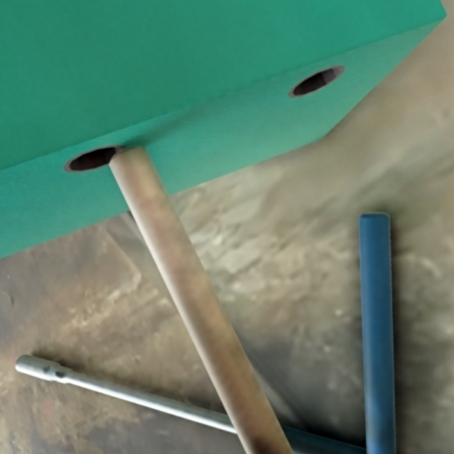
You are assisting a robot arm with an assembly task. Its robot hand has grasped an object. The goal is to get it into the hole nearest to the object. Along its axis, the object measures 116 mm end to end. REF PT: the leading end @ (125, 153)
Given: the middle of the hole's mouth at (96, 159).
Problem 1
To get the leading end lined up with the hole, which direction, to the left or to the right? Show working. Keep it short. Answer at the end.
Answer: Leading end at (125, 153), hole at (96, 159)
Gap along the axis ≈ 1.0 mm
Pushed straight in, it lands at (124, 149)
Its miss has a component of 29.8 px to the right
Scale that way ≈ 4.13 px/mm
Offset = 29.8 / 4.13 = 7.2 mm
Answer: left
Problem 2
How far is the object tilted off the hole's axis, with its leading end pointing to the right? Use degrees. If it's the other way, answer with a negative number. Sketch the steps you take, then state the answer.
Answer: Leading end at (125, 153)
50 mm back along its center line: (214, 337)
If it were straight, that would be at (199, 344)
The difference has a component of 16.3 px to the right
At about 4.22 px/mm, that's 16.3 / 4.22 = 3.9 mm
Its tail end leans asin(3.9 / 50) = 4° that way, so its leading end points to the left
Answer: -4
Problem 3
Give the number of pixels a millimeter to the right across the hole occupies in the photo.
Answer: 4.2
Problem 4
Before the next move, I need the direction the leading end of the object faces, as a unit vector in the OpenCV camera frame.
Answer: [-0.44, -0.89, 0.07]
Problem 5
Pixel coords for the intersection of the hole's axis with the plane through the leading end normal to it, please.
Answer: (97, 162)
